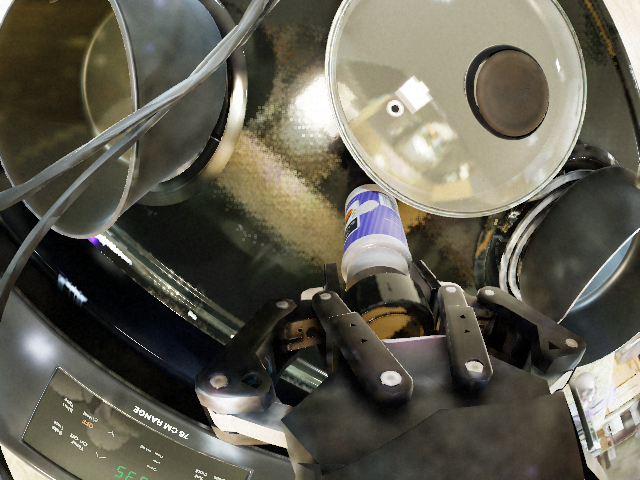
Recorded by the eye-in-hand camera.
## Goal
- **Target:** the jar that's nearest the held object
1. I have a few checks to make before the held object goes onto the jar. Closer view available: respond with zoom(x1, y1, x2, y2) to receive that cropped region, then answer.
zoom(310, 180, 490, 360)
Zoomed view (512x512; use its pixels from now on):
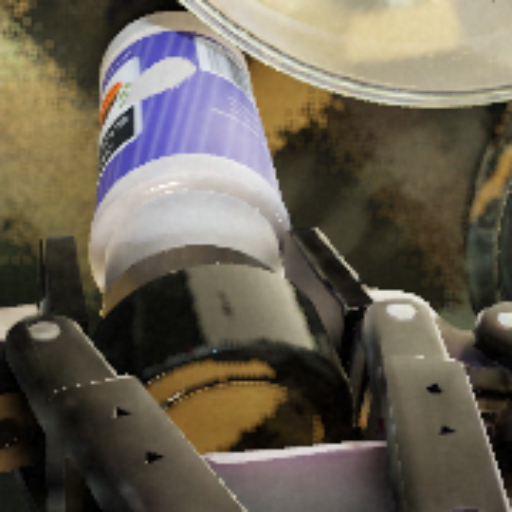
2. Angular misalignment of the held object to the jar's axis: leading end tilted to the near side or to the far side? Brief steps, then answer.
Leading end at (205, 364)
20 mm back along its center line: (226, 446)
If it were straight, that would be at (211, 454)
The difference has a component of 6.0 px to the near side
At about 3.61 px/mm, that's 6.0 / 3.61 = 1.7 mm
Its tail end leans asin(1.7 / 20) = 5° that way, so its leading end points to the far side
So: Far side
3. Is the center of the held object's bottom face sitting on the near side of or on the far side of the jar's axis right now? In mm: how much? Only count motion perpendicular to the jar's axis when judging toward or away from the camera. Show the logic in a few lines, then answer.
Leading end at (205, 364), jar at (196, 319)
Gap along the axis ≈ 18.5 mm
Pushed straight on, it lands at (200, 294)
Its miss has a component of 24.4 px to the near side
Scale that way ≈ 3.64 px/mm
Offset = 24.4 / 3.64 = 6.7 mm
So: Near side, 6.7 mm
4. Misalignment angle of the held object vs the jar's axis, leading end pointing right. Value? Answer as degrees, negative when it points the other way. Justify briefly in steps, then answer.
Leading end at (205, 364)
20 mm back along its center line: (226, 446)
If it were straight, that would be at (211, 454)
The difference has a component of 15.5 px right
At about 6.2 px/mm, that's 15.5 / 6.2 = 2.5 mm
Its tail end leans asin(2.5 / 20) = 7° that way, so its leading end points left
So: -7
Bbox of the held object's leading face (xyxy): [83, 263, 323, 447]
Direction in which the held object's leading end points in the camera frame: [0.00, -0.47, 0.88]
